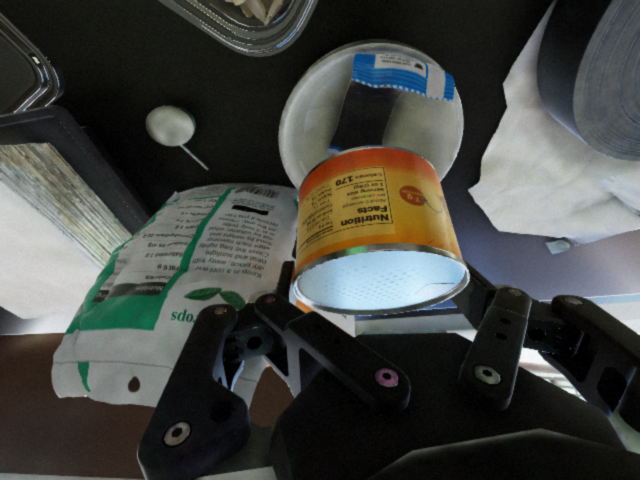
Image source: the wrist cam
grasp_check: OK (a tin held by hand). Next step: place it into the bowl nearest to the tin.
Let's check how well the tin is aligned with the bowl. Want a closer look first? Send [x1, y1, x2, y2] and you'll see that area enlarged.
[200, 0, 580, 380]
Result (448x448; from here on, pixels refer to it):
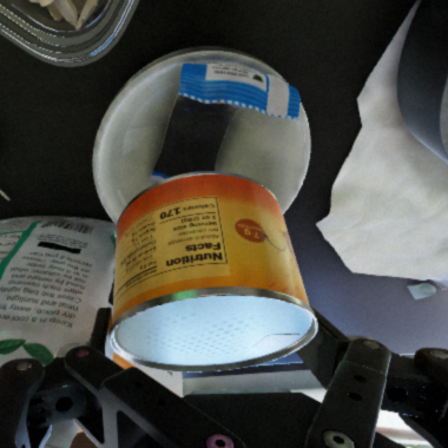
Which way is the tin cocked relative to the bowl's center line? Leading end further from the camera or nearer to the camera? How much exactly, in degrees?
Nearer, 14°
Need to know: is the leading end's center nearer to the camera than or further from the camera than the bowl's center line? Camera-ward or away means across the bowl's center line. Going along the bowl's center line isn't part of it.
Further
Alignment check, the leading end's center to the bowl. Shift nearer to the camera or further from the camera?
Nearer
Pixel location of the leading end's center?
[196, 235]
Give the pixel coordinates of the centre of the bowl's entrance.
[197, 177]
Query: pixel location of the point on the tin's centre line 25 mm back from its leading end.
[201, 275]
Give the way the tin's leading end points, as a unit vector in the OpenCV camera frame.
[0.00, -0.86, 0.52]
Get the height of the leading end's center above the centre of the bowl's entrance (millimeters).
31 mm
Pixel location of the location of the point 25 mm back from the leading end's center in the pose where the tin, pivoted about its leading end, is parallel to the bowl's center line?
[200, 267]
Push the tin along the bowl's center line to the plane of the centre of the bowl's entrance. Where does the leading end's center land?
[193, 202]
